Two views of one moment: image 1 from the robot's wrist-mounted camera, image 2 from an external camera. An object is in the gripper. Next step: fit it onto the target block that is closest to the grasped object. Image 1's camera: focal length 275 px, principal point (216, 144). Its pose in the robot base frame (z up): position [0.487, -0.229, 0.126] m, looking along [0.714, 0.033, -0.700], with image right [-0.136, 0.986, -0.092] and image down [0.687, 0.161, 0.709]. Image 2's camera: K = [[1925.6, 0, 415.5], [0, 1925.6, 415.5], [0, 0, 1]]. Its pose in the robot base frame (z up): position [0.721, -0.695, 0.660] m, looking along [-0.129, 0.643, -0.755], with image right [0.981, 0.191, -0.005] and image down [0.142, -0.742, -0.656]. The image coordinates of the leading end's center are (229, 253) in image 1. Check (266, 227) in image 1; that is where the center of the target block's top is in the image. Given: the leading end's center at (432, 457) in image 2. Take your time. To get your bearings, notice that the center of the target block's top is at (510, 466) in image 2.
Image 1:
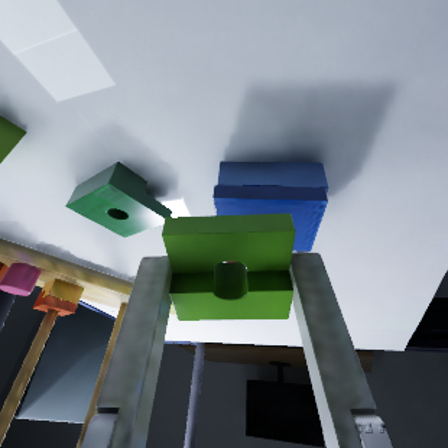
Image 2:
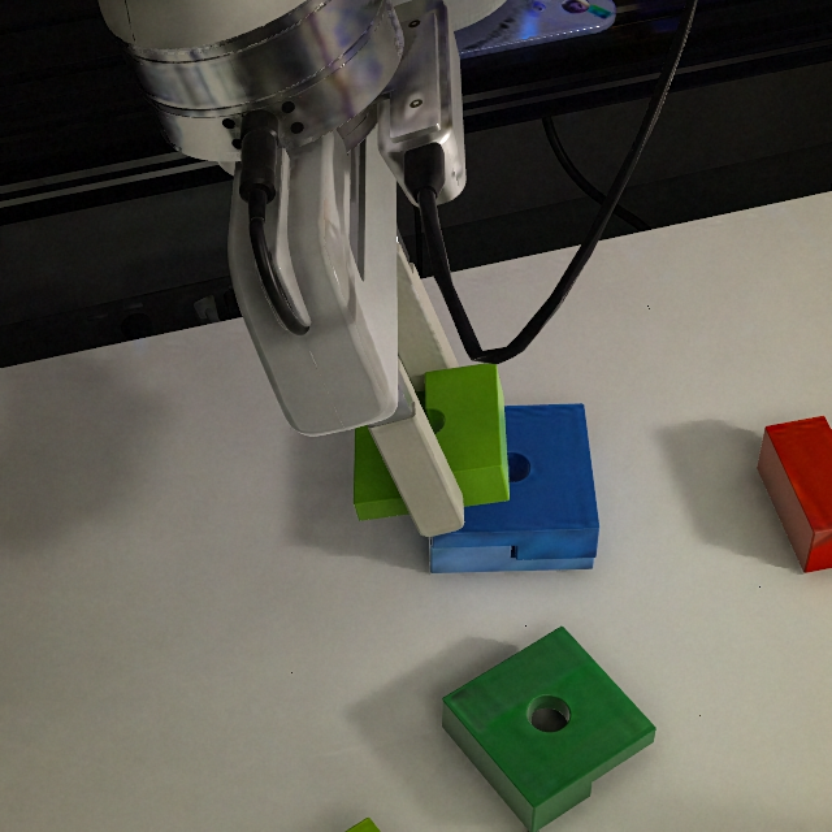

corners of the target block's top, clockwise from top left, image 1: (211, 197), (329, 200), (311, 251), (221, 247)
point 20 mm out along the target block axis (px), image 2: (511, 436)
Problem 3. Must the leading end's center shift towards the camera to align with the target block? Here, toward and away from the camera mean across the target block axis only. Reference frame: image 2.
no
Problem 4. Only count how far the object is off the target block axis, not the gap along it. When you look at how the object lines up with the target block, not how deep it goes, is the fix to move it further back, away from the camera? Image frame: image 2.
Yes
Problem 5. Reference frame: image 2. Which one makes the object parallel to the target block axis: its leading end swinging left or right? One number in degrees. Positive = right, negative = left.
-11
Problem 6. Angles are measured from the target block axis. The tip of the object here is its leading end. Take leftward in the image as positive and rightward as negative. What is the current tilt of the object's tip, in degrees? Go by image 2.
-11°
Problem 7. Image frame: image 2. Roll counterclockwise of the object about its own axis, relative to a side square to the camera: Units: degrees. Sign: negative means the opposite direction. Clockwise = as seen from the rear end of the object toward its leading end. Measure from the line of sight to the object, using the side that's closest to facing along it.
-9
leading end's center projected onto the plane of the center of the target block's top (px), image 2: (432, 509)
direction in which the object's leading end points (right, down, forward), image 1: [0.01, -0.57, 0.82]
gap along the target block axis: 3.39 cm
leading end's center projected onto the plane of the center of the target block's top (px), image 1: (232, 199)
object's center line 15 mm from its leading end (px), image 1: (230, 281)
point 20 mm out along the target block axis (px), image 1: (268, 256)
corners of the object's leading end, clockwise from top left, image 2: (360, 417), (503, 396), (509, 501), (358, 521)
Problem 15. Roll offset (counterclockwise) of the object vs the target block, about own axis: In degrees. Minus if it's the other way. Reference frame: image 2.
-1
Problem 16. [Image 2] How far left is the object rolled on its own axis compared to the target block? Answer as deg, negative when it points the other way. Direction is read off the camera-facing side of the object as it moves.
1
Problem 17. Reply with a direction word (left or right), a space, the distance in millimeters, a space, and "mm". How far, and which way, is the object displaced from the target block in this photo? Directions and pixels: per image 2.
left 32.0 mm
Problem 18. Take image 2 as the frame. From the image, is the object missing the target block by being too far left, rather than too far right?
Yes
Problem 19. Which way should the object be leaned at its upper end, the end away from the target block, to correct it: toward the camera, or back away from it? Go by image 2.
Toward the camera
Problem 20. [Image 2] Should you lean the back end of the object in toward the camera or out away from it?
toward
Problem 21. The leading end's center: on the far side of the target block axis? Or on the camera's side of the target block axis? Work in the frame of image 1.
camera's side
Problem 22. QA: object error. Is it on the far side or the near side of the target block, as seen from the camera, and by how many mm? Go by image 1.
Near side, 33.6 mm
